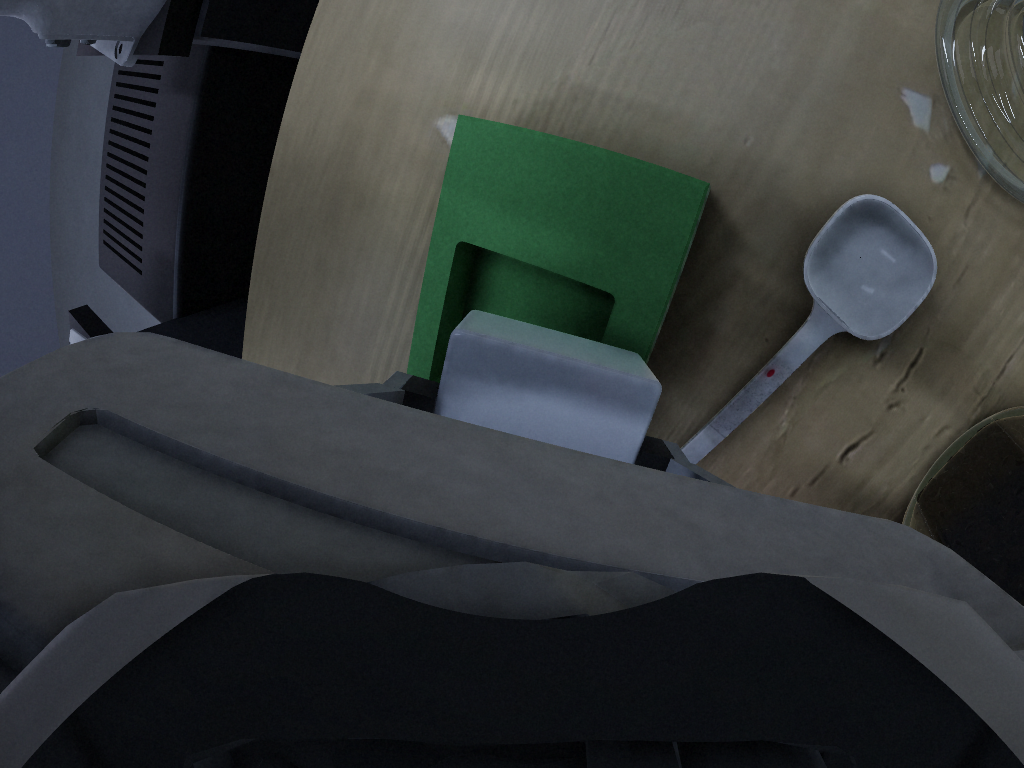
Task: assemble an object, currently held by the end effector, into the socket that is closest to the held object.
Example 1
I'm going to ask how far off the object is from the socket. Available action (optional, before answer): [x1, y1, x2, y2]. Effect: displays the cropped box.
[250, 170, 800, 720]
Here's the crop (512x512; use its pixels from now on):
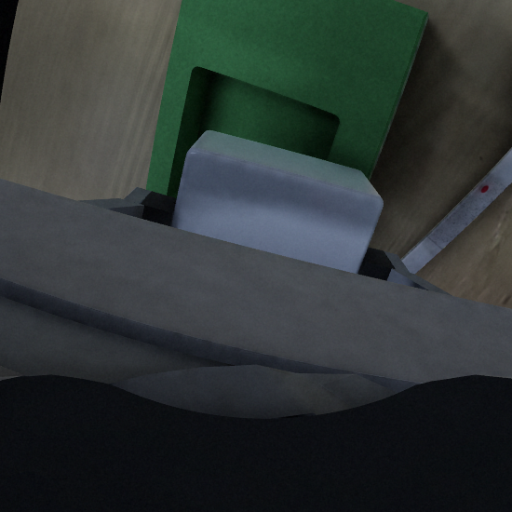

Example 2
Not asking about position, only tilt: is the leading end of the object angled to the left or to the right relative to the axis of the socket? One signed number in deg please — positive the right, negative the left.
-19

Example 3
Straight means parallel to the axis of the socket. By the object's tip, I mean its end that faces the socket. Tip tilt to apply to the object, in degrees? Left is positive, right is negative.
-19°

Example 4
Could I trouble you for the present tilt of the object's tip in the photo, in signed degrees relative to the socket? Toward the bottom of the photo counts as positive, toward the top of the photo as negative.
+4°

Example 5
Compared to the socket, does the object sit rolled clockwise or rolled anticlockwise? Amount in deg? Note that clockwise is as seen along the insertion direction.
2 degrees anticlockwise

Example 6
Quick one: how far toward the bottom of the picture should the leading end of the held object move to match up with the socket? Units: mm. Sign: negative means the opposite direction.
-17.4
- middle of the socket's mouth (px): [243, 162]
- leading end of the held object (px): [264, 225]
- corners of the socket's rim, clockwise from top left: [193, 64], [341, 117], [292, 256], [165, 198]
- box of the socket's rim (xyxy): [165, 64, 341, 256]
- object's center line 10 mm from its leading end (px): [263, 237]
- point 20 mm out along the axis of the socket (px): [220, 178]
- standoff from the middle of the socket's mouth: 13.4 mm
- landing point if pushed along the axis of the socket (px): [277, 211]
